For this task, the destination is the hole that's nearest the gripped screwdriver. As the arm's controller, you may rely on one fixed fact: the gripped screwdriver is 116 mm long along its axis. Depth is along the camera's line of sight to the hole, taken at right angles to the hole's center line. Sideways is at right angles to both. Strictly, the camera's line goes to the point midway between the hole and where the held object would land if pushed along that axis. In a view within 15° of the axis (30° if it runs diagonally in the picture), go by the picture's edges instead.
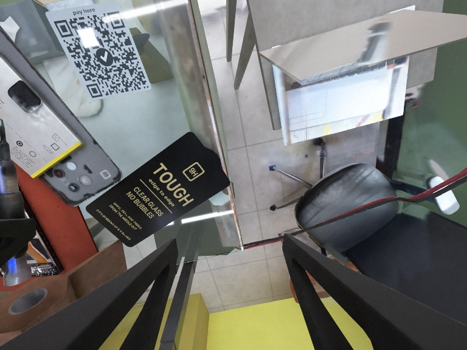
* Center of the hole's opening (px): (29, 300)
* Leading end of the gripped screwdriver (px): (18, 279)
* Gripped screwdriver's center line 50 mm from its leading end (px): (11, 216)
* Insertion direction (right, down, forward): [-0.09, 0.94, 0.32]
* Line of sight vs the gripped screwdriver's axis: 59°
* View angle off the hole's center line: 49°
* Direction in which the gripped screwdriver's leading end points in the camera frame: [-0.10, 0.99, 0.14]
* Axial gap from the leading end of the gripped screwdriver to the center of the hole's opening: 21.1 mm
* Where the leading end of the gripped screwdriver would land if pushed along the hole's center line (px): (28, 298)
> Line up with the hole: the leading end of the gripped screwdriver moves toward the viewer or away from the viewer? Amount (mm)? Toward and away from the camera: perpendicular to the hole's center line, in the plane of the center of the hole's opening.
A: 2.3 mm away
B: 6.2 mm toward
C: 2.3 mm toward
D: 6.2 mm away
C
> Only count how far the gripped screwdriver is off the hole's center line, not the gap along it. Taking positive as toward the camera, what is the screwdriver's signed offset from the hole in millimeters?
-2.3 mm
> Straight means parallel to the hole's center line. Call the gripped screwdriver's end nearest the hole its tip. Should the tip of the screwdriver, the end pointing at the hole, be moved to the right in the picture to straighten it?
Yes
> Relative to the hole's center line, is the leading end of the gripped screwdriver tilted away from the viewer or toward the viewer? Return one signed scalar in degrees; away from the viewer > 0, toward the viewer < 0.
-4
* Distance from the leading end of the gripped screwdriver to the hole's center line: 2.3 mm
